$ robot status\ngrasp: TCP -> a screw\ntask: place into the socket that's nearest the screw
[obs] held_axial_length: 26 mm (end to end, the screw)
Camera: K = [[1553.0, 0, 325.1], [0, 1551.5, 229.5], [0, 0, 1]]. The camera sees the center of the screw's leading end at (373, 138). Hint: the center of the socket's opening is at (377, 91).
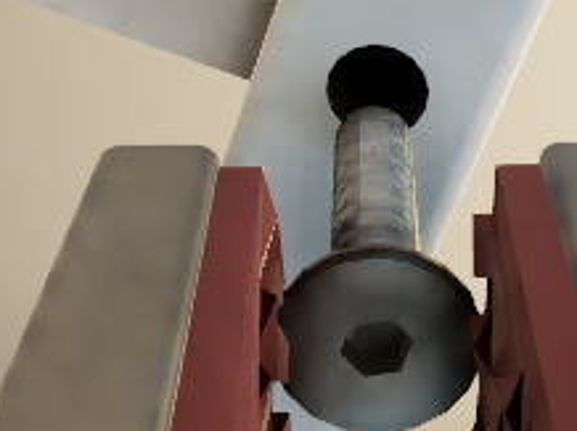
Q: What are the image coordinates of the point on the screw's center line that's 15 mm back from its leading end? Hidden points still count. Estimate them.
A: (374, 245)
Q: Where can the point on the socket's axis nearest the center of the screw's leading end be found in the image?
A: (376, 95)
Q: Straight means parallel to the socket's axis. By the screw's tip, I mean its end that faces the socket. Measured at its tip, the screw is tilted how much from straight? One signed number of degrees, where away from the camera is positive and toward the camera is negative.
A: +7°
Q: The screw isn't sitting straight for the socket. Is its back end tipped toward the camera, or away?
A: Toward
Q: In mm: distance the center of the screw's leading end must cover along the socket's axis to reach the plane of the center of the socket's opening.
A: 1 mm
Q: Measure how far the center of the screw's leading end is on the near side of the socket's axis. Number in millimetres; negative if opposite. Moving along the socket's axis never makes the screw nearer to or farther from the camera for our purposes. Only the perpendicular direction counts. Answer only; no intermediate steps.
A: -3
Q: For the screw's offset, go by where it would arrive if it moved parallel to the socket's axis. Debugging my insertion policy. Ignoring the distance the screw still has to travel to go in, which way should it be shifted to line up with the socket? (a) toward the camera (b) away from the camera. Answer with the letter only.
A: a
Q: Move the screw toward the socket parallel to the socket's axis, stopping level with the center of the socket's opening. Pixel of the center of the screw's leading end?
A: (374, 134)
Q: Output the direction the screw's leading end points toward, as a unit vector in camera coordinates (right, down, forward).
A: [0.02, -0.44, 0.90]
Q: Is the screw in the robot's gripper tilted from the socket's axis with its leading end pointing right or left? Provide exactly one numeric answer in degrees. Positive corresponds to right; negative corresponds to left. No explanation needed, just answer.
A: -6
